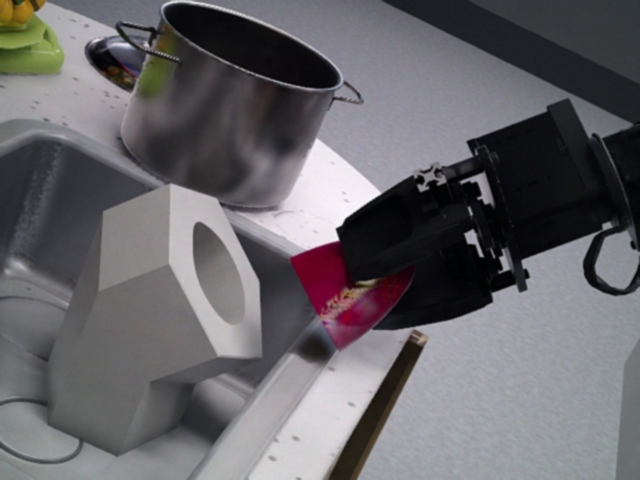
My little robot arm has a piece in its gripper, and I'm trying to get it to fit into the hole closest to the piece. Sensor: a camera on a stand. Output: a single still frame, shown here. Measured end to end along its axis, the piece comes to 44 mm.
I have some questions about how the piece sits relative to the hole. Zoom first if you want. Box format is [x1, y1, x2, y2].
[80, 150, 410, 480]
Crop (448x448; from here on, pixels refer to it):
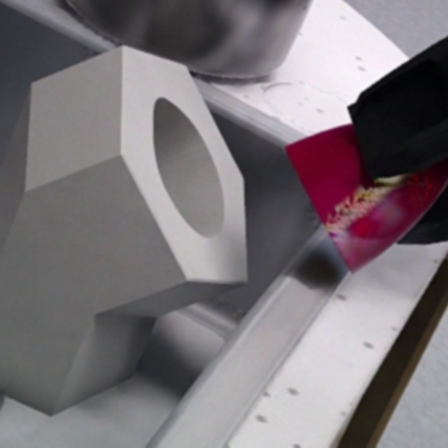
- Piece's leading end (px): [318, 210]
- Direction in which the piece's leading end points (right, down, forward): [-0.88, 0.47, 0.00]
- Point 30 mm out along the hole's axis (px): [275, 133]
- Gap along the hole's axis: 34.8 mm
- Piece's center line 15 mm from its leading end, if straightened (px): [364, 194]
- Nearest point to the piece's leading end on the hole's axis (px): [289, 127]
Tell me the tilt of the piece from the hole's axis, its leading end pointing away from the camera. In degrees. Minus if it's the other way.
-17
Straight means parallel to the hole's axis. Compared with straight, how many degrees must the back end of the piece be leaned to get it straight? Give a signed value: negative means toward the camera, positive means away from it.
-17°
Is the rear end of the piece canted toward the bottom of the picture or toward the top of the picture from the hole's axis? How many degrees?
8° up
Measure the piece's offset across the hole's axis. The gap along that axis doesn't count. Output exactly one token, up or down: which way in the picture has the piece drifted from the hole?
down
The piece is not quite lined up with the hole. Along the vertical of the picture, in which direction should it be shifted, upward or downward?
Upward
